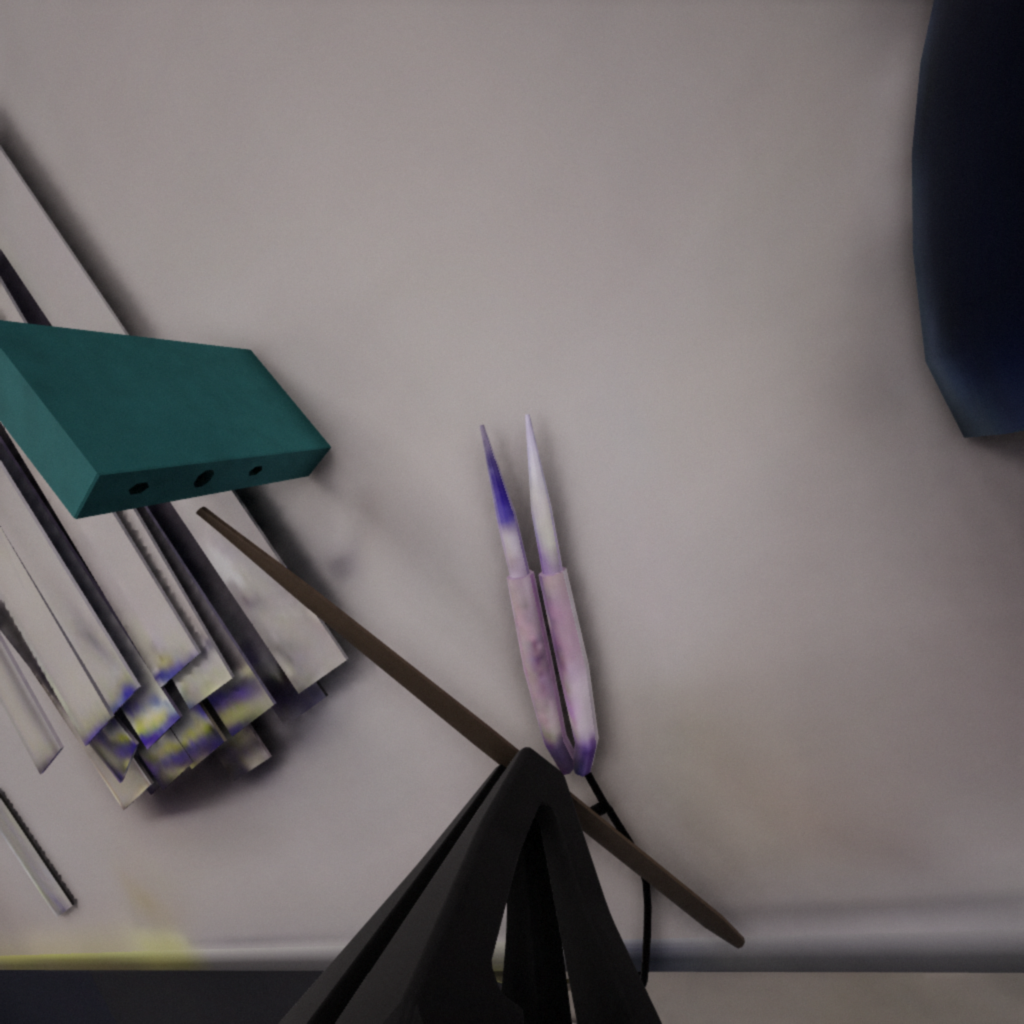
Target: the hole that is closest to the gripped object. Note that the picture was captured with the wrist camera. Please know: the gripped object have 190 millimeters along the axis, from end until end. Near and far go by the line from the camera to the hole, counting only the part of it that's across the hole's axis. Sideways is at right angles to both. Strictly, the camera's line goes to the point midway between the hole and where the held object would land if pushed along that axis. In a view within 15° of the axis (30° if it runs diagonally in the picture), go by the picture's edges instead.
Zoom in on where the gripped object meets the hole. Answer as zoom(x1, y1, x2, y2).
zoom(110, 460, 280, 630)
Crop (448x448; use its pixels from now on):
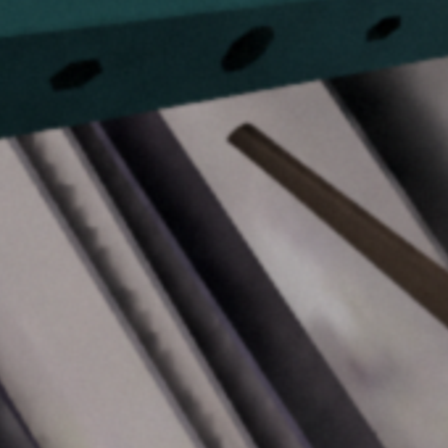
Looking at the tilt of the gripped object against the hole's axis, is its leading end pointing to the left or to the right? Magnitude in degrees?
Left, 12 degrees
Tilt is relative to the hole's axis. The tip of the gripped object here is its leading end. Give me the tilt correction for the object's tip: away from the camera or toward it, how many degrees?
Away from the camera, 4°
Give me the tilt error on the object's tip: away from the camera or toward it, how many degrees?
Toward the camera, 4°
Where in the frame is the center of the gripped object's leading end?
(239, 132)
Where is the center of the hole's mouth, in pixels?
(247, 49)
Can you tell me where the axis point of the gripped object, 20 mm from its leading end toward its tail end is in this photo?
(401, 262)
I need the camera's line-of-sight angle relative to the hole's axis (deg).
63 degrees
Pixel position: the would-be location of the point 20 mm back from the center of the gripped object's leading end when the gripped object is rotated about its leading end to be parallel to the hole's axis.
(362, 288)
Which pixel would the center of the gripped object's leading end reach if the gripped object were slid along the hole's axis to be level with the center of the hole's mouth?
(200, 82)
